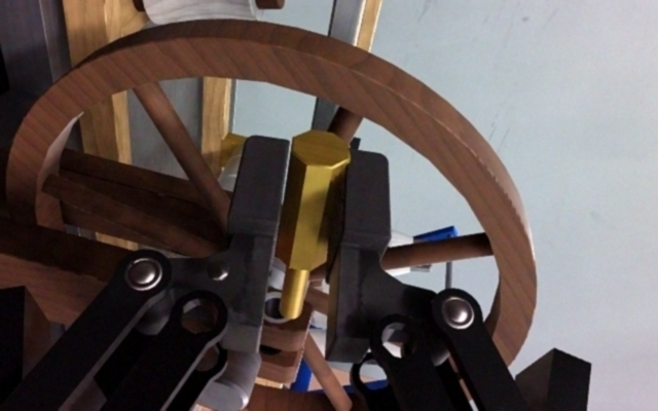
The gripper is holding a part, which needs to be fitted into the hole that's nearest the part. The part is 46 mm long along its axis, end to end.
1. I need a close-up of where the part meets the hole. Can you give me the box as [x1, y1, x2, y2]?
[200, 190, 370, 360]
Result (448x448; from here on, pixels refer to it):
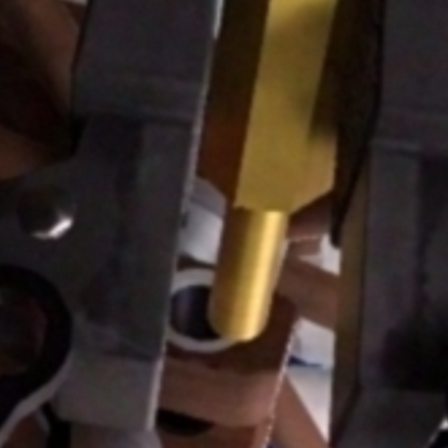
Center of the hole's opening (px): (201, 310)
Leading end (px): (235, 322)
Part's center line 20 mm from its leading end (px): (266, 162)
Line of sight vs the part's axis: 37°
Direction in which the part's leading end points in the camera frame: [-0.16, 0.73, 0.67]
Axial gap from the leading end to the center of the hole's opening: 3 mm
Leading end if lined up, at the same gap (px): (204, 287)
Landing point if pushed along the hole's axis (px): (232, 345)
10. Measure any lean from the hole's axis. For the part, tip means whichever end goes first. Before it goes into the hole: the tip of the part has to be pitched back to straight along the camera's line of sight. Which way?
Toward the lens
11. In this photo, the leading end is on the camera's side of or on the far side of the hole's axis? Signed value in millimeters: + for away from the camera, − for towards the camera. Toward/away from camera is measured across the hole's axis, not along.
-3
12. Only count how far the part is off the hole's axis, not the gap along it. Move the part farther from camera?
Yes
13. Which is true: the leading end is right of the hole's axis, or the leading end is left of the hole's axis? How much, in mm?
Right, 3 mm
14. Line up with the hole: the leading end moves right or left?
Left
